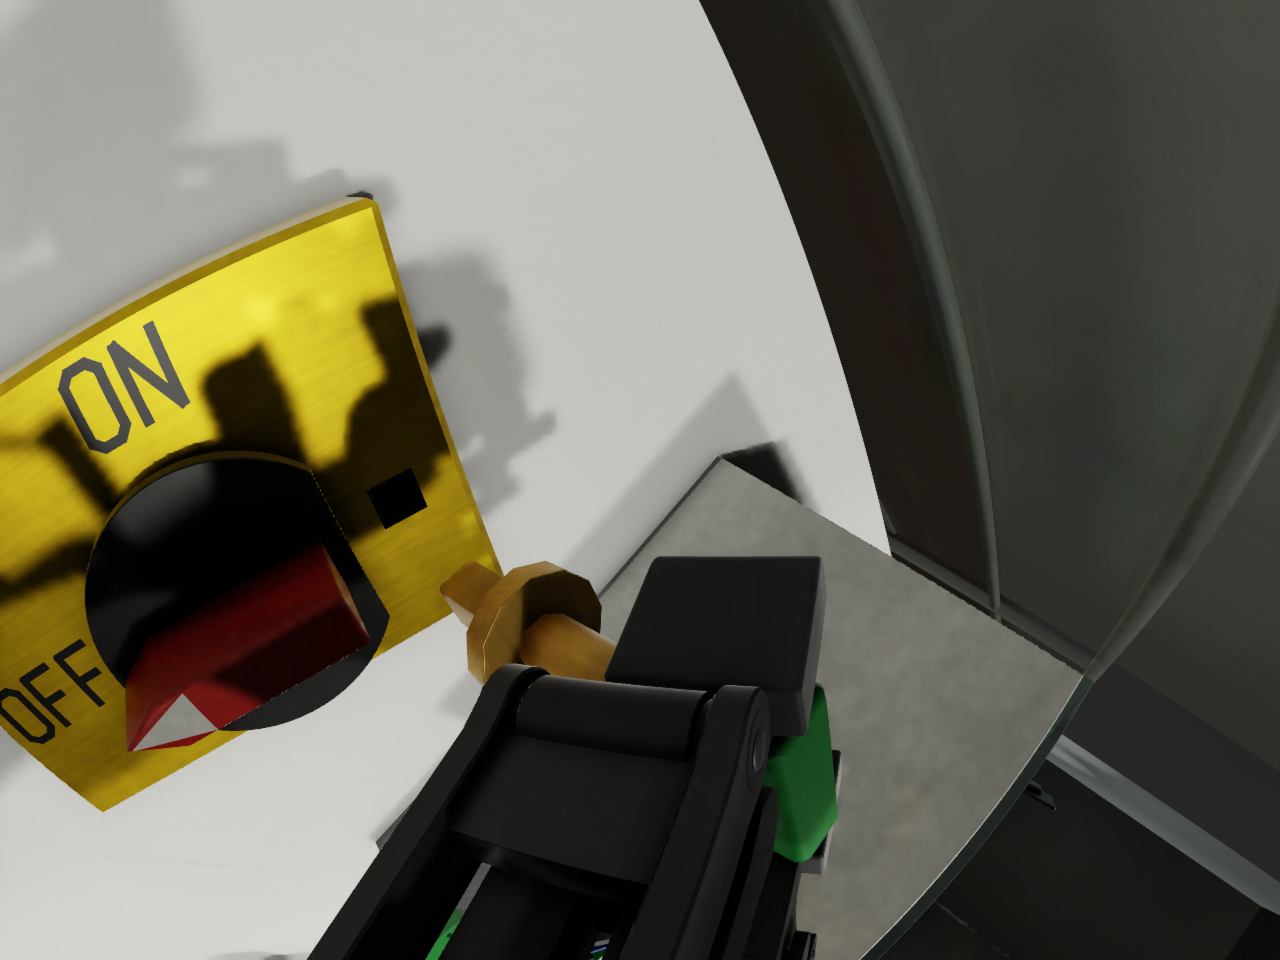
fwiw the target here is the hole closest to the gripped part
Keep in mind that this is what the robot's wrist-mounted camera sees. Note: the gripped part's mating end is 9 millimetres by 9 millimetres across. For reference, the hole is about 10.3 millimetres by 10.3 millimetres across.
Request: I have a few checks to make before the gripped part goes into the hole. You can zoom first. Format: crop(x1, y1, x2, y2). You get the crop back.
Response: crop(290, 390, 600, 700)
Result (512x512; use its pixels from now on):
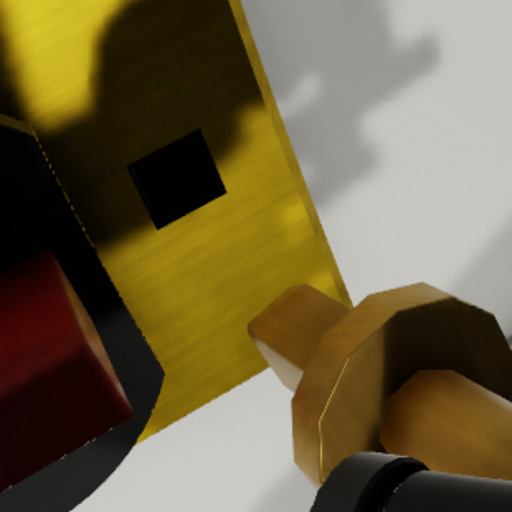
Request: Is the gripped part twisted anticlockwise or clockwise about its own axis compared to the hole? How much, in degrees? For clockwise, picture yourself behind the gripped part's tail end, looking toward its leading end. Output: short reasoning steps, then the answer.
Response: Across its leading end, its midline runs from (256, 348) to (306, 304)
Matched to the hole, that would run from (255, 346) to (307, 306)
So it's rolled about 5° anticlockwise
So: 5 degrees anticlockwise
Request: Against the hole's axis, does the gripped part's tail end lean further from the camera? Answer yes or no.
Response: no
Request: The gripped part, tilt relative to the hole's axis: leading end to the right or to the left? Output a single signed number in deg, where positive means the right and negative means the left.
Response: -12
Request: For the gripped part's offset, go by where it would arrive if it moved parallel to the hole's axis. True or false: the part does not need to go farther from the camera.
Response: True
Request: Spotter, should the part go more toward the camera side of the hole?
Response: Yes
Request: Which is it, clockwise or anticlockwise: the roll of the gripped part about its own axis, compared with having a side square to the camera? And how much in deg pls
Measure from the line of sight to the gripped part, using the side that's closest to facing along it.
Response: 19 degrees clockwise
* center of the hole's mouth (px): (177, 180)
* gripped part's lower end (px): (281, 326)
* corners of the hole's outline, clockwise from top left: (131, 167), (197, 132), (222, 191), (159, 225)
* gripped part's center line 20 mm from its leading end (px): (381, 391)
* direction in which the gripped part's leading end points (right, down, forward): [-0.72, -0.20, 0.67]
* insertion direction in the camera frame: [-0.60, -0.41, 0.69]
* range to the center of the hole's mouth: 14.7 cm
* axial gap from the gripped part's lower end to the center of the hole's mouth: 36.0 mm
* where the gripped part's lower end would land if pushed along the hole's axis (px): (186, 188)
